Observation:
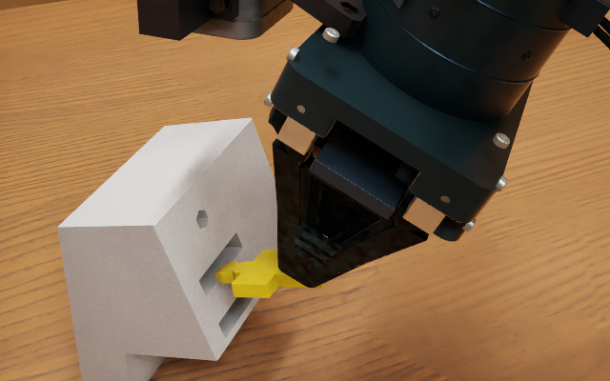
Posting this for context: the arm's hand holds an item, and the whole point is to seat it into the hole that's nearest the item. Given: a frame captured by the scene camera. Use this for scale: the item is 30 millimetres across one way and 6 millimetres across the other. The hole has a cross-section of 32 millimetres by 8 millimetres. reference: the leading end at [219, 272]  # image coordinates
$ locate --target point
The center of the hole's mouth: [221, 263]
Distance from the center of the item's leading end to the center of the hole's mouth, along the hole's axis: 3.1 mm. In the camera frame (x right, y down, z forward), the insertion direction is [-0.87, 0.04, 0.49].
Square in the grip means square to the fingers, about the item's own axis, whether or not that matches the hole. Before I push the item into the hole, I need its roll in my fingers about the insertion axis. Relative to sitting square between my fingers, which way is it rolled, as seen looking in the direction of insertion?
Clockwise
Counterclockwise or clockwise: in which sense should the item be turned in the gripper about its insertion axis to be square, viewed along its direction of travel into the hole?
Counterclockwise
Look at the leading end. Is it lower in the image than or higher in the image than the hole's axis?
Lower
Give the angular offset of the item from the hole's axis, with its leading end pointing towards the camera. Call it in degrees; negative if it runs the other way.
6.2
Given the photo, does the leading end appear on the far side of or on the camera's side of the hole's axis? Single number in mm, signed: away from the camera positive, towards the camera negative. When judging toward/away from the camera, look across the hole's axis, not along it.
-5.7
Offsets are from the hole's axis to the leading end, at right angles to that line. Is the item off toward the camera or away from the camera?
toward the camera
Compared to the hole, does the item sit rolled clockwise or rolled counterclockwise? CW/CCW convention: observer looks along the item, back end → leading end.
Clockwise
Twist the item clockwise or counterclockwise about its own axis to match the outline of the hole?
Counterclockwise
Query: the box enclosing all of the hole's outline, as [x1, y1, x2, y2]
[198, 232, 242, 296]
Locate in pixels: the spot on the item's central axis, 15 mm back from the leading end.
[253, 272]
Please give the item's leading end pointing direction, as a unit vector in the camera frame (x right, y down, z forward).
[-0.92, 0.02, 0.40]
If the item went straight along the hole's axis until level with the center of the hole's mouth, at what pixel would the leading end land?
[213, 272]
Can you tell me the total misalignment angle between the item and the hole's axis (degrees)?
6.2
